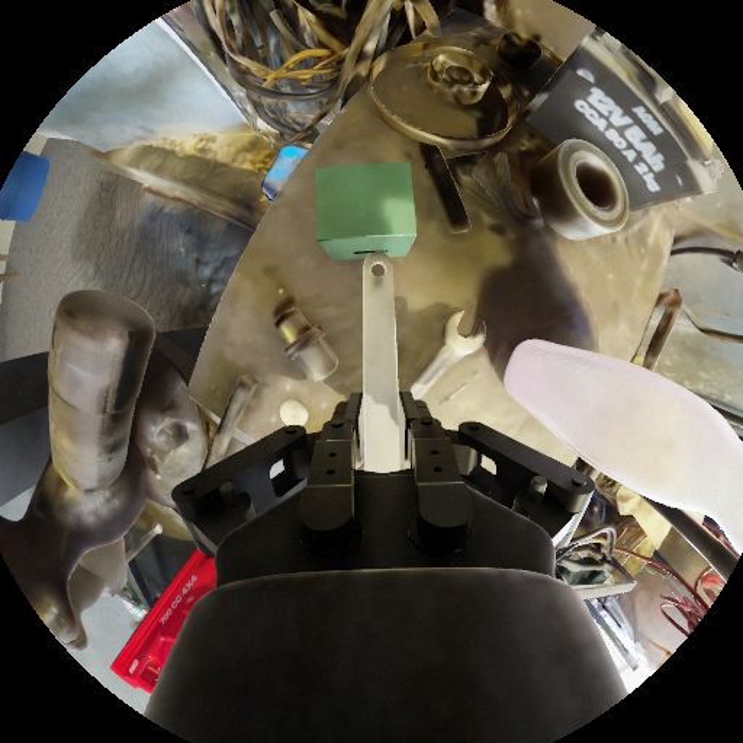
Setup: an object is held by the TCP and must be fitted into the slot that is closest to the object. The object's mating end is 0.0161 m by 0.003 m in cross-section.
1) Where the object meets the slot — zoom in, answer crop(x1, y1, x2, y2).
crop(300, 200, 450, 350)
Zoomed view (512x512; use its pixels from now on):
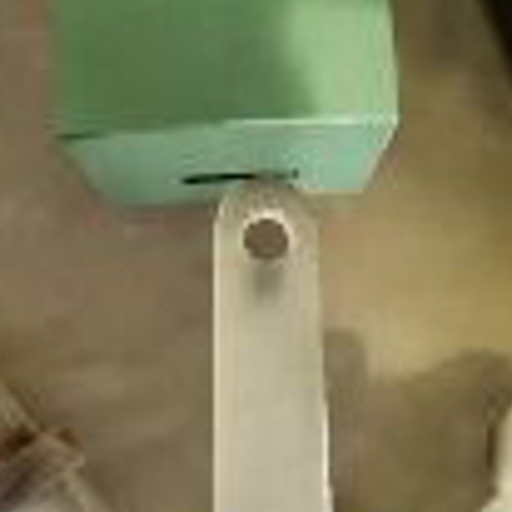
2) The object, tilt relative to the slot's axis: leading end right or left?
Right
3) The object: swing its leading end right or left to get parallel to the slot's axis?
Left
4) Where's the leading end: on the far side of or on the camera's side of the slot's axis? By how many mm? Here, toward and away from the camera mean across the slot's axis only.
Hard to tell from this view: probably between 8 mm to the camera's side and 8 mm to the far side. I'd look again from closer, or from another side.
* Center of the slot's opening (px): (240, 176)
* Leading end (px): (263, 176)
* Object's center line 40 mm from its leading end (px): (271, 436)
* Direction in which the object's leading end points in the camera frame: [-0.03, -0.98, -0.19]
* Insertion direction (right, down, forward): [-0.05, -0.98, -0.19]
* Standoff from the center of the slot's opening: 1 mm
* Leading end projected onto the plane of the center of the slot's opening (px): (263, 169)
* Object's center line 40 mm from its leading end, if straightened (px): (278, 436)
